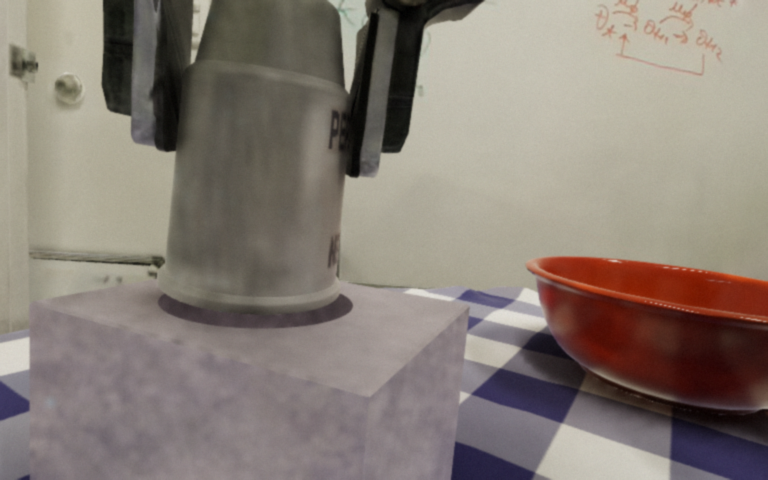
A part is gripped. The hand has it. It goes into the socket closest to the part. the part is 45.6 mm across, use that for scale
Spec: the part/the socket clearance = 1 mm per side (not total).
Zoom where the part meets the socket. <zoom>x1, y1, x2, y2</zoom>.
<zoom>0, 0, 470, 470</zoom>
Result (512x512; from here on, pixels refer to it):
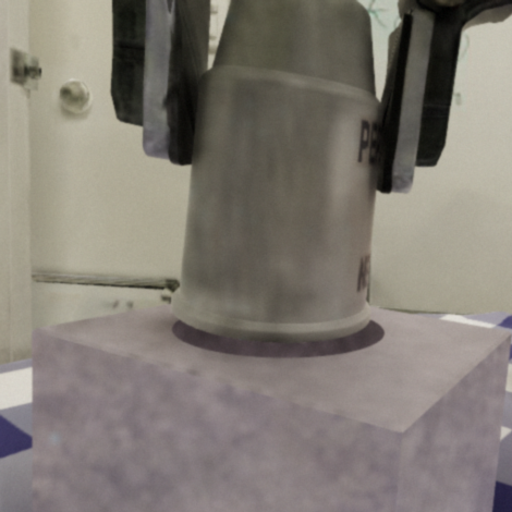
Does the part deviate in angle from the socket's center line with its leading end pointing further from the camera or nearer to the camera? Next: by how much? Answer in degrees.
5° further
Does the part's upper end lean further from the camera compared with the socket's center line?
No
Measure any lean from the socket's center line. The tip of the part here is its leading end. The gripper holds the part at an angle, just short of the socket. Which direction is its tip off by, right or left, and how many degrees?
Left, 2 degrees
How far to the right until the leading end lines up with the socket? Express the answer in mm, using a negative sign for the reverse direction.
+2.1
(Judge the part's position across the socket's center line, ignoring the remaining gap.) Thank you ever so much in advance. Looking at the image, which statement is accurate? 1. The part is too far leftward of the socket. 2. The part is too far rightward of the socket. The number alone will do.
1
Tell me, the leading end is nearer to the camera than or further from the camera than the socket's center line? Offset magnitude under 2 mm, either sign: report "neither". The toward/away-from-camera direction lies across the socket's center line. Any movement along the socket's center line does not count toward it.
Further
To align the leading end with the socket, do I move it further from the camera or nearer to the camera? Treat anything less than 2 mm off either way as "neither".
Nearer
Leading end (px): (275, 308)
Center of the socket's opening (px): (283, 326)
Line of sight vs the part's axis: 72°
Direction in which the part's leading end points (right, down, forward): [-0.14, 0.97, 0.19]
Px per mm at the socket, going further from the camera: 1.1
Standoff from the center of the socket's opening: 3.3 mm
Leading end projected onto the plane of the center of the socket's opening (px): (274, 322)
